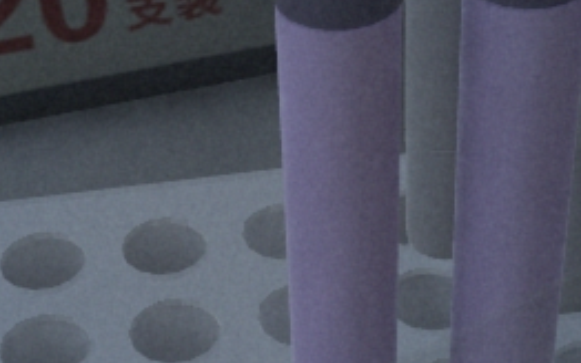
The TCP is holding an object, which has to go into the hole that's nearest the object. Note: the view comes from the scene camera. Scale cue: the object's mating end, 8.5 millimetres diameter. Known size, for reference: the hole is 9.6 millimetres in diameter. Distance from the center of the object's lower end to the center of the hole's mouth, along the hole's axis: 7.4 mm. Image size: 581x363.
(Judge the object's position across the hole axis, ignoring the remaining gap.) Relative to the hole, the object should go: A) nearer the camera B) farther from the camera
A
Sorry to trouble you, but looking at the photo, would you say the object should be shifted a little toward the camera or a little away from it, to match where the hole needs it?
toward
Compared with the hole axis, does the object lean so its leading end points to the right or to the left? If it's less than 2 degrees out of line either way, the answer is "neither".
neither
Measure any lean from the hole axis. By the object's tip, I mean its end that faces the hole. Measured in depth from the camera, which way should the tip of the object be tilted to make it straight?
Away from the camera
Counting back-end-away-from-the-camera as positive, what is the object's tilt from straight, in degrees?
9 degrees
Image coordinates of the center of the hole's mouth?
(430, 298)
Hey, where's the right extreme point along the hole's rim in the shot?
(477, 300)
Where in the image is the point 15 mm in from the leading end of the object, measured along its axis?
(449, 115)
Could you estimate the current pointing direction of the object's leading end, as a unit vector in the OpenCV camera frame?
[0.06, 0.86, 0.50]
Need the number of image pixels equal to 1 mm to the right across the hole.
9.5
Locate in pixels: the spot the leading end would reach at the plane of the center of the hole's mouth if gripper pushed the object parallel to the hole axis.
(445, 294)
